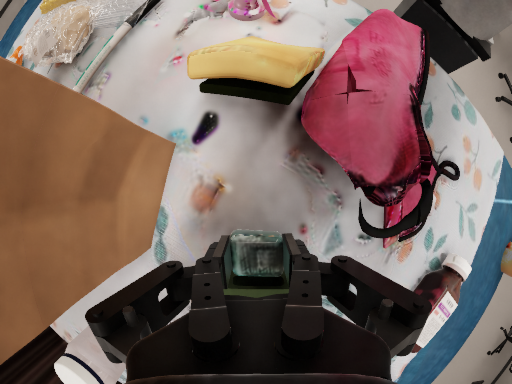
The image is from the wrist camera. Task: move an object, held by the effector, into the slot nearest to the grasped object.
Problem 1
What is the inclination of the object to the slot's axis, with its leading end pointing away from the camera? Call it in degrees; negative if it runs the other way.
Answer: 6

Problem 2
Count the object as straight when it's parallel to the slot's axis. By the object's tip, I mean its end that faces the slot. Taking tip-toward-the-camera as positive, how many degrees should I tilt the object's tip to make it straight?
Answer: 6 degrees

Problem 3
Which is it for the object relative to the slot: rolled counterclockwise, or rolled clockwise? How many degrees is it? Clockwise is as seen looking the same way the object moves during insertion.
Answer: 2° clockwise

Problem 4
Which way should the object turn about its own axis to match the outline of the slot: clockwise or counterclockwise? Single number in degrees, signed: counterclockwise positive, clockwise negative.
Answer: 2

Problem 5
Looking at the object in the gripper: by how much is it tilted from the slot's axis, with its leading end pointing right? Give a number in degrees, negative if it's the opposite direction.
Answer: 0
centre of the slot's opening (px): (258, 280)
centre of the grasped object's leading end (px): (257, 273)
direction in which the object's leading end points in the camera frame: [-0.02, 0.99, 0.15]
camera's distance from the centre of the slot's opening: 16.5 cm
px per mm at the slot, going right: 1.4
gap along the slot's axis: 0.0061 m
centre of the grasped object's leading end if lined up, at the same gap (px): (258, 273)
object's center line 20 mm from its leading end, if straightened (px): (258, 247)
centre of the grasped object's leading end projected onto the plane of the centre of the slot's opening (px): (257, 280)
